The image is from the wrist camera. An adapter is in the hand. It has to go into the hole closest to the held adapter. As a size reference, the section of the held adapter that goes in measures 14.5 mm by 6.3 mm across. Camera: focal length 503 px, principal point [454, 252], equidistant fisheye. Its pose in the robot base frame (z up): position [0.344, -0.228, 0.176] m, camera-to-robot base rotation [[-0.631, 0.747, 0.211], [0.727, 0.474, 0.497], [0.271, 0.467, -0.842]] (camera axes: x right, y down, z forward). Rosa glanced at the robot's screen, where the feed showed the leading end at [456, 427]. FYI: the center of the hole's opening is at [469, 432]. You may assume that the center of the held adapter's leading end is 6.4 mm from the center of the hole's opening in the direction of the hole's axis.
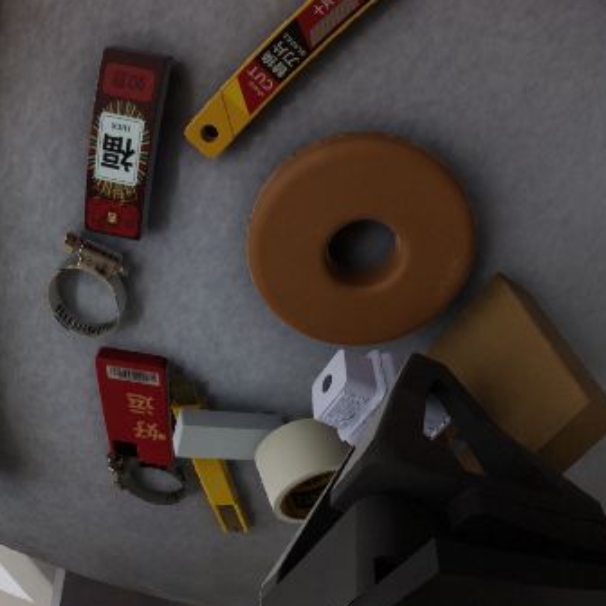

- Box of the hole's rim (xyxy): [451, 408, 488, 455]
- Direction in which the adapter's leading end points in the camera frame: [0.75, 0.43, 0.50]
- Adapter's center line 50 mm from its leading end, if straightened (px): [343, 382]
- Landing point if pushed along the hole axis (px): [468, 432]
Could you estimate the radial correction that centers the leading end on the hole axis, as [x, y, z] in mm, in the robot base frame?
[-0.3, 0.0, 0.3]
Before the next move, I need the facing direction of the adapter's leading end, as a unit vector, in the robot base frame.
[-0.05, 1.00, -0.01]
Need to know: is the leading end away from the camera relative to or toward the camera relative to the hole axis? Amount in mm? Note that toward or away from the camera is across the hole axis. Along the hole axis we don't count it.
Away, 0.4 mm
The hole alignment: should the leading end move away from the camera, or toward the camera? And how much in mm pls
Toward, 0.4 mm
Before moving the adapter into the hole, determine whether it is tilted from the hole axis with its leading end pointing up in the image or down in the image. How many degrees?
Up, 3 deg
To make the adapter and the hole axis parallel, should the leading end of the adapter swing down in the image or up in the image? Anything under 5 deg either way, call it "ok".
ok
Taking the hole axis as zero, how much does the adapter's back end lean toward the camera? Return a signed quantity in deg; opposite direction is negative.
-1
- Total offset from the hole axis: 0.4 mm
